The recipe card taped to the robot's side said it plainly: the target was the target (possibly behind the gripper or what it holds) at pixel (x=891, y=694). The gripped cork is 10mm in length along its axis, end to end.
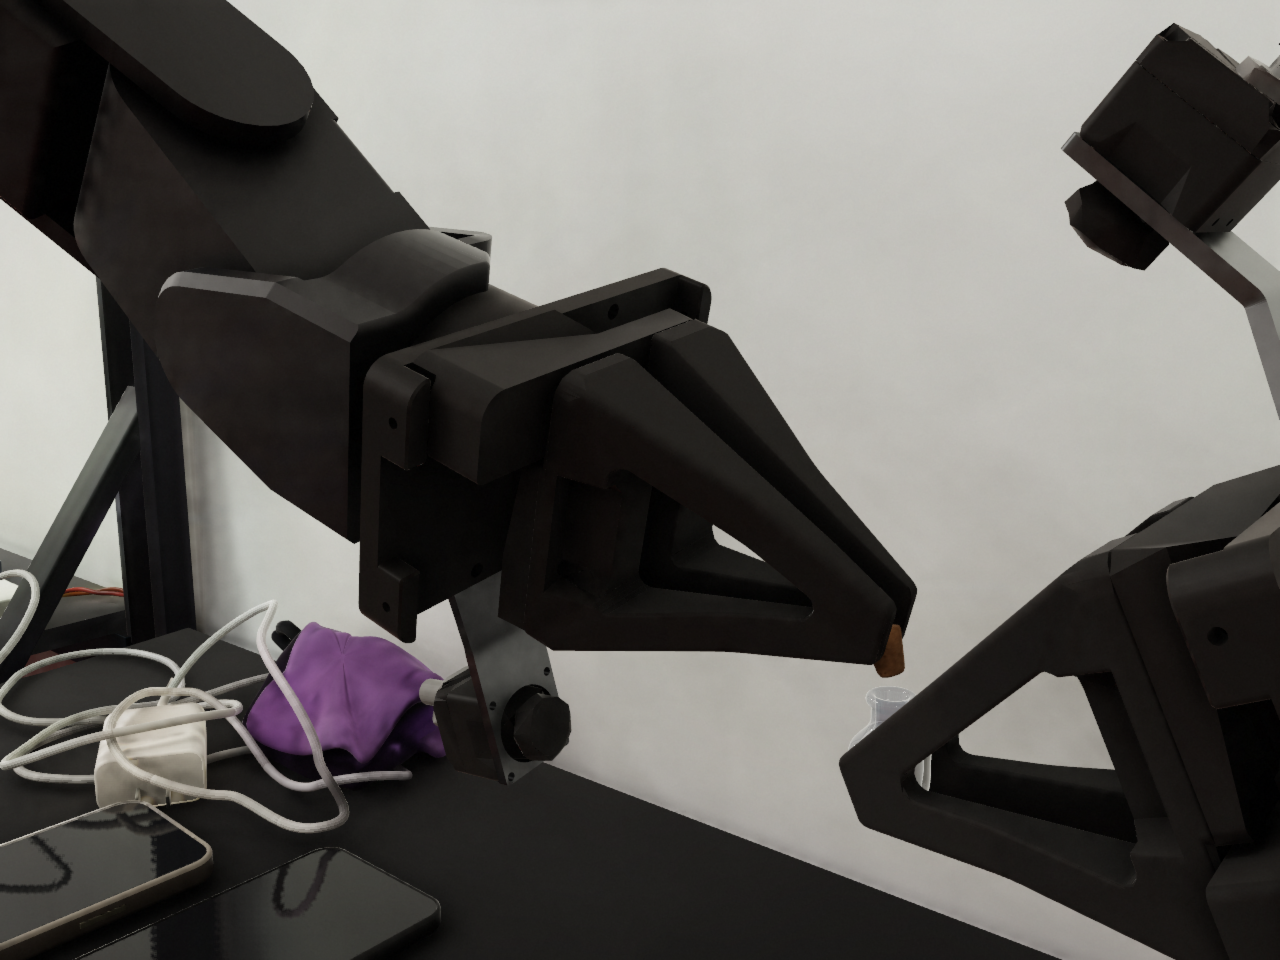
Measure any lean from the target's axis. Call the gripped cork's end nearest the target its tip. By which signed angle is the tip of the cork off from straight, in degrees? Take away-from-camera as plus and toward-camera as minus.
-10.5°
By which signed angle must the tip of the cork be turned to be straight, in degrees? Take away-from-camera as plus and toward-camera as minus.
+10.5°
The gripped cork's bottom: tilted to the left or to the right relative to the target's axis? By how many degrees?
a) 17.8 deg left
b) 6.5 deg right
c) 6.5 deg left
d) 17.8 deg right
d
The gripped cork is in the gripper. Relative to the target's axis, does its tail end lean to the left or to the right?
left
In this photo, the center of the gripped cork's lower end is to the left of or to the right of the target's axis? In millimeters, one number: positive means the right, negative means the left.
-0.1
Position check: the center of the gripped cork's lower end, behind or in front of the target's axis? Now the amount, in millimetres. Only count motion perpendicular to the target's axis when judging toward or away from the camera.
in front, 0.6 mm
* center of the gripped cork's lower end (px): (892, 675)
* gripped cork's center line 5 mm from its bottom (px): (886, 651)
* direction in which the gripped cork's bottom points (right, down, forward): [0.25, 0.97, -0.04]
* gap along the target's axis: 4.3 mm
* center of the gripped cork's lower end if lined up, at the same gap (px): (893, 674)
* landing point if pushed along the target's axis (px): (891, 695)
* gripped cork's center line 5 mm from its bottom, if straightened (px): (893, 651)
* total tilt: 20.6 deg
